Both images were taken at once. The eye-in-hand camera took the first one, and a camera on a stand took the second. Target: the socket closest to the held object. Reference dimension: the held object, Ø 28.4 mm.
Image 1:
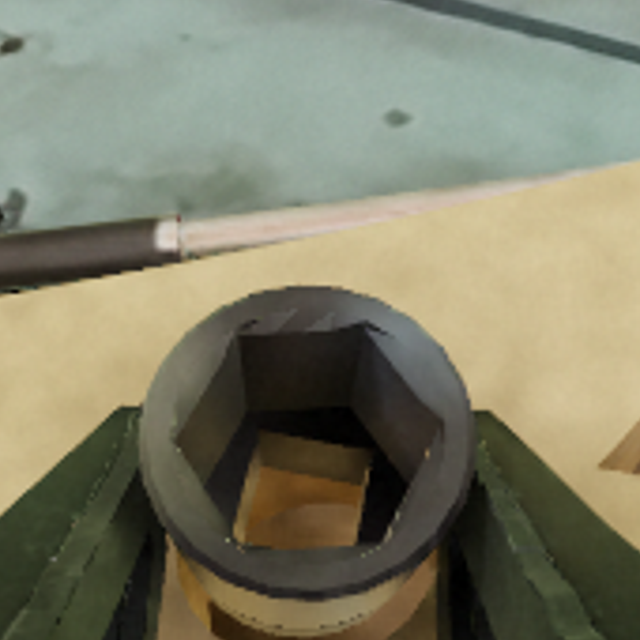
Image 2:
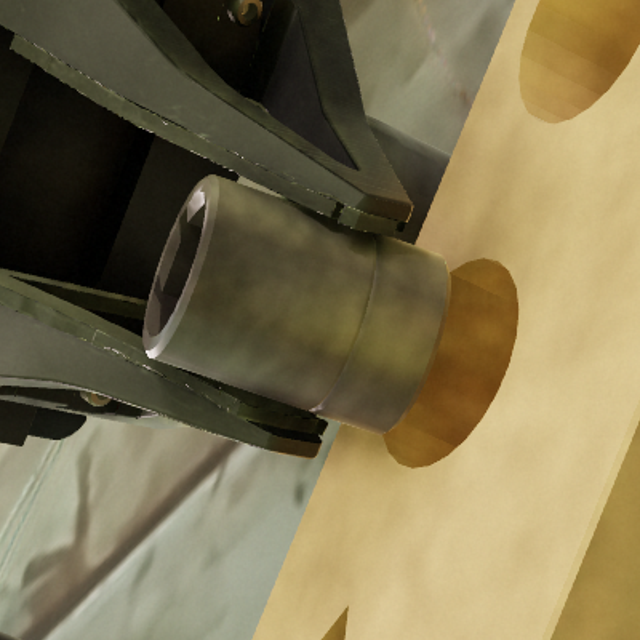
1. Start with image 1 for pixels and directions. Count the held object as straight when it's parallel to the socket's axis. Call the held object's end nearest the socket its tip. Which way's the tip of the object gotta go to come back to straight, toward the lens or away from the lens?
Toward
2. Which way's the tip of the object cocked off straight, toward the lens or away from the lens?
Away
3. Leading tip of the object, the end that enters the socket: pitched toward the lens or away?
Away
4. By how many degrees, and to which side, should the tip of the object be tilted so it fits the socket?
3.7° to the right
